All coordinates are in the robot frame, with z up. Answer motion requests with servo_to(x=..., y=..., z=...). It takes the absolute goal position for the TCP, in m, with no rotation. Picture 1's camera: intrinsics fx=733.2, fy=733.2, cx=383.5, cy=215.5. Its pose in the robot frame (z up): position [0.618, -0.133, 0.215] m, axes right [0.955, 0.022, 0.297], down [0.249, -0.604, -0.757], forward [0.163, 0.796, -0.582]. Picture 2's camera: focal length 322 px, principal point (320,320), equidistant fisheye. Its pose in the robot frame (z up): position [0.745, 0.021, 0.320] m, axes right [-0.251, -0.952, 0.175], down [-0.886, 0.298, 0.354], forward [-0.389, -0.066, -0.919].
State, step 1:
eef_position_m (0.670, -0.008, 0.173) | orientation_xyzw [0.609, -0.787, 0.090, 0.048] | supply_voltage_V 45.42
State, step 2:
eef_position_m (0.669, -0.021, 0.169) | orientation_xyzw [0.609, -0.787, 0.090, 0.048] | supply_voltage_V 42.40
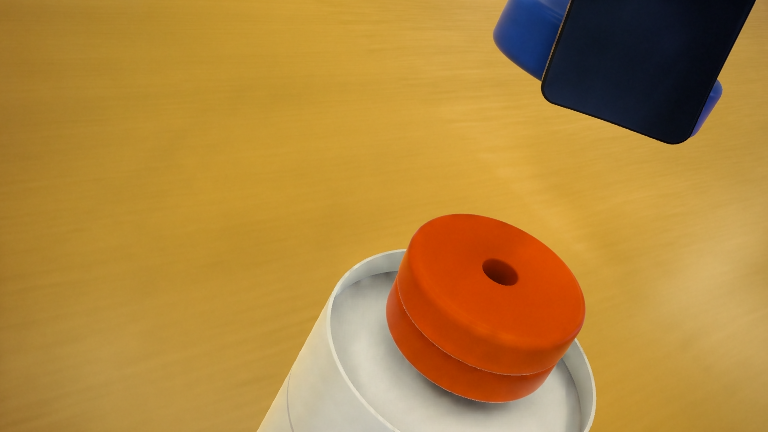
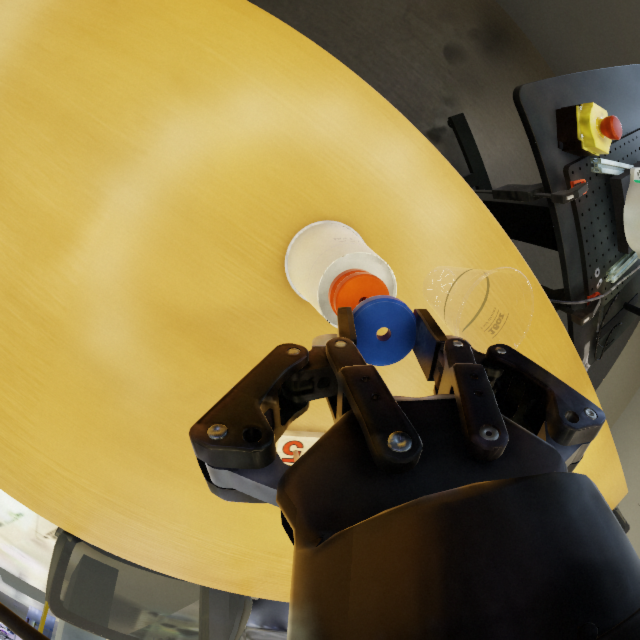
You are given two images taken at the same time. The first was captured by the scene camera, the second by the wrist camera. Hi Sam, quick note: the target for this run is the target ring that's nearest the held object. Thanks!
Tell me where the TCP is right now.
(0.669, -0.021, 0.169)

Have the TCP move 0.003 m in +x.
servo_to(x=0.672, y=-0.021, z=0.169)

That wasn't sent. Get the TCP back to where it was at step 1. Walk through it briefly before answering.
Now at (0.669, -0.021, 0.169)
Move by (0.001, 0.013, 0.004)
x: 0.669 + 0.001 = 0.670
y: -0.021 + 0.013 = -0.008
z: 0.169 + 0.004 = 0.173
So: servo_to(x=0.670, y=-0.008, z=0.173)

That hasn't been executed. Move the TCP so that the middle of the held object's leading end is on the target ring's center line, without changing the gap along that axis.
servo_to(x=0.669, y=-0.024, z=0.169)
